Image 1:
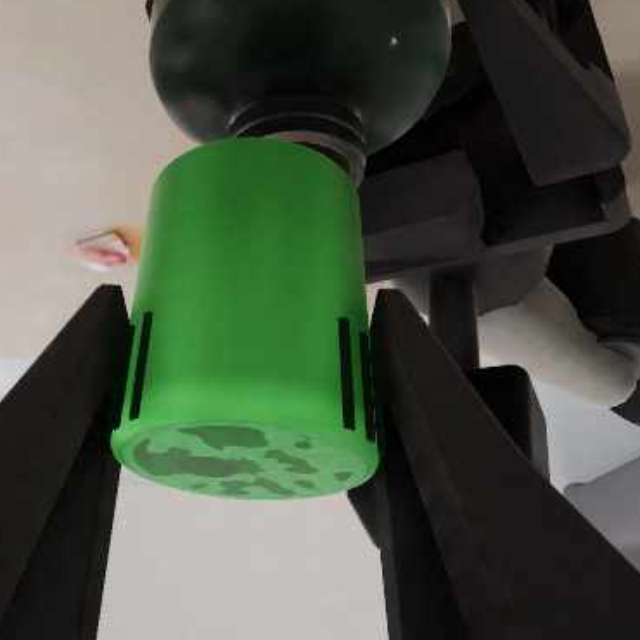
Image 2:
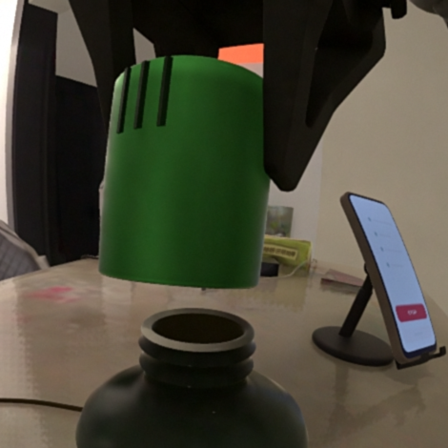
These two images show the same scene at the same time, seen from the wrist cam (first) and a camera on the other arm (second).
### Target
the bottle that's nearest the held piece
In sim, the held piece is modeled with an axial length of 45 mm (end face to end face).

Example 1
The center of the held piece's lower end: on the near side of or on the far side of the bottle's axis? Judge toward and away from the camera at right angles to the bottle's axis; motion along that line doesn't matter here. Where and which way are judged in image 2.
far side
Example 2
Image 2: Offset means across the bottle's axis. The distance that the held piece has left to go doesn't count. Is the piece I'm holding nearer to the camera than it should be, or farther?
It's farther than it should be.
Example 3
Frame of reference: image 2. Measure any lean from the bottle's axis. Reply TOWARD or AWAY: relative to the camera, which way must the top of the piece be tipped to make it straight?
TOWARD
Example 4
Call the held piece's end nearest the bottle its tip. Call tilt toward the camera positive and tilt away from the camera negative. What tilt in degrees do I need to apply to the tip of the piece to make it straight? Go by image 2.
-5.8°
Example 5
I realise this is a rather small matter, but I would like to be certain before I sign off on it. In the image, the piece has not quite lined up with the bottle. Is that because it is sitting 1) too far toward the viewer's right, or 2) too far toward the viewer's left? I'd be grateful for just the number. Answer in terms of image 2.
2
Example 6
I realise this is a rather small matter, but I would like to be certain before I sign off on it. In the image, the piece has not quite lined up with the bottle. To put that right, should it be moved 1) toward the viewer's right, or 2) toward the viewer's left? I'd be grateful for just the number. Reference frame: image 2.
1
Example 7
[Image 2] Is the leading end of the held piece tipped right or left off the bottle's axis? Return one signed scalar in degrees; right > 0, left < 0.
-3.3
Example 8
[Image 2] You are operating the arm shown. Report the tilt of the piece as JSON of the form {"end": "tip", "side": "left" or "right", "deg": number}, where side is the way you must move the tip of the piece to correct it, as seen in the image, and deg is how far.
{"end": "tip", "side": "right", "deg": 3.3}
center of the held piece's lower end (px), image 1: [252, 211]
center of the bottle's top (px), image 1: [294, 179]
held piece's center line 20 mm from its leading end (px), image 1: [248, 308]
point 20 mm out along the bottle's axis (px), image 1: [294, 274]
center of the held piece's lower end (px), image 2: [178, 275]
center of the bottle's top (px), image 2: [198, 323]
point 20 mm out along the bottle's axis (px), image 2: [202, 232]
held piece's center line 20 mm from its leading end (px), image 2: [186, 189]
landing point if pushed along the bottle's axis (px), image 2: [177, 313]
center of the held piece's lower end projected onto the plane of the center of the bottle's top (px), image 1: [254, 168]
